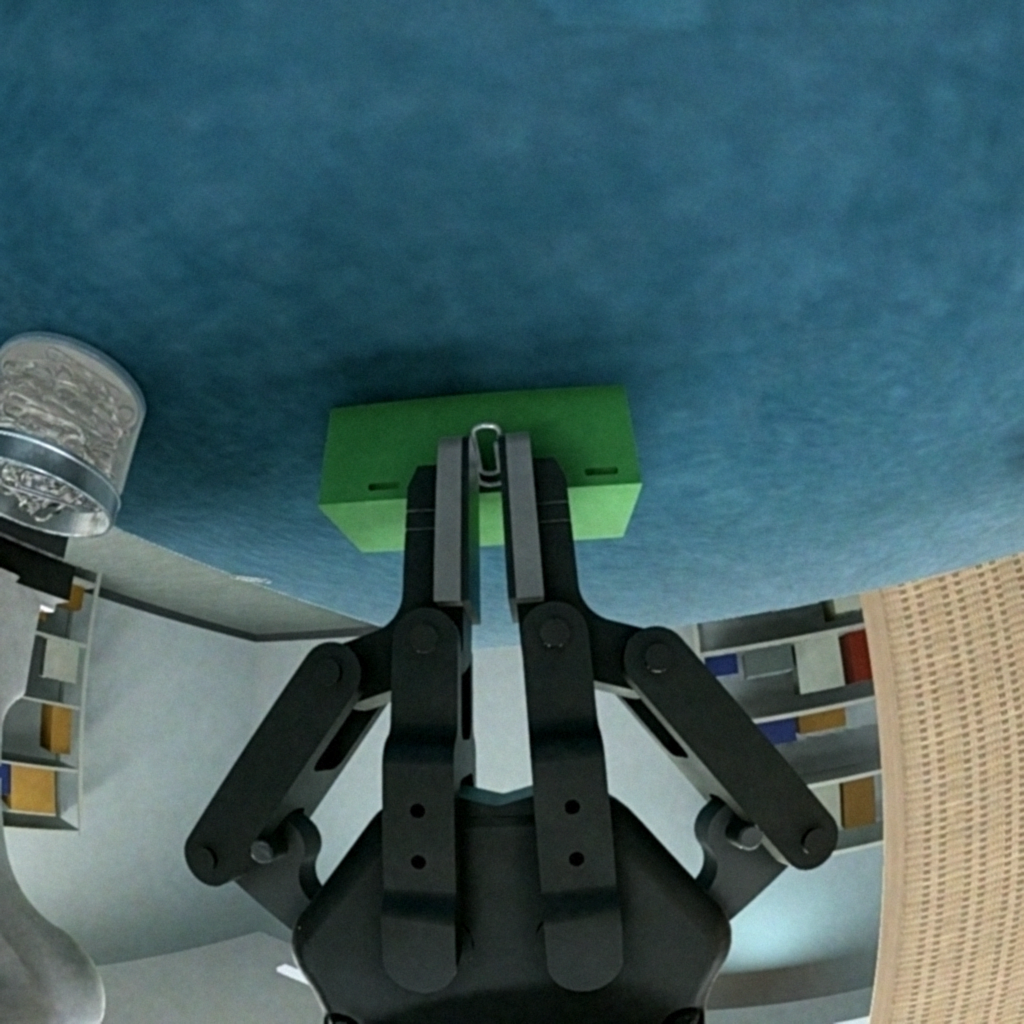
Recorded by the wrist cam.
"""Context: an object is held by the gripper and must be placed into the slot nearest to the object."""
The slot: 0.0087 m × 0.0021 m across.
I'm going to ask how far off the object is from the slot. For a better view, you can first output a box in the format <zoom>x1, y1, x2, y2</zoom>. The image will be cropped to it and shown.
<zoom>440, 430, 540, 530</zoom>
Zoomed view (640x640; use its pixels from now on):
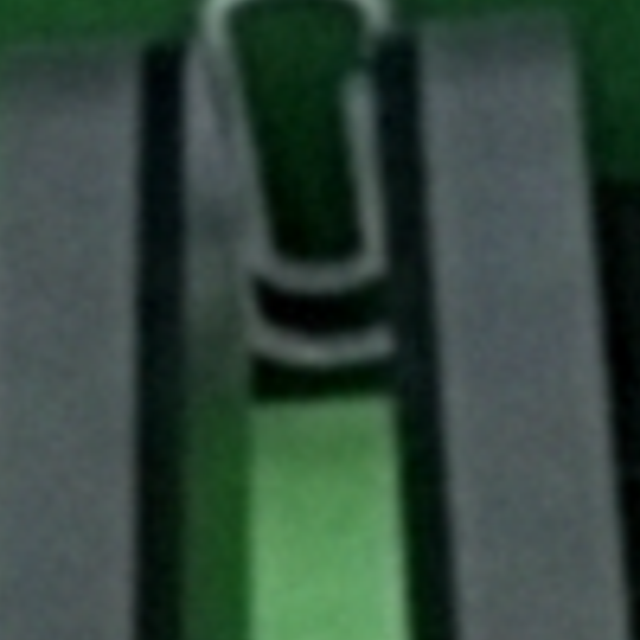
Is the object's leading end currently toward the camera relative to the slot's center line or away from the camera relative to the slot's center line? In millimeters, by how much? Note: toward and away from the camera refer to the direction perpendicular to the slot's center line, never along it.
toward, 2.2 mm
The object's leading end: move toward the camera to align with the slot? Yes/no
no
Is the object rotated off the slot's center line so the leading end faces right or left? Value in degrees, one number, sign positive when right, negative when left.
-1.3
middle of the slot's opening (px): [325, 309]
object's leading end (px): [336, 354]
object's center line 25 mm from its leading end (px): [281, 25]
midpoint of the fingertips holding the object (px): [307, 335]
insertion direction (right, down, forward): [0.06, 0.39, 0.92]
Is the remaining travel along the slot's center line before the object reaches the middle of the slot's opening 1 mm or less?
yes
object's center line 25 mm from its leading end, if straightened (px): [264, 26]
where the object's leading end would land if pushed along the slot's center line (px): [336, 356]
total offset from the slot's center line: 2.2 mm
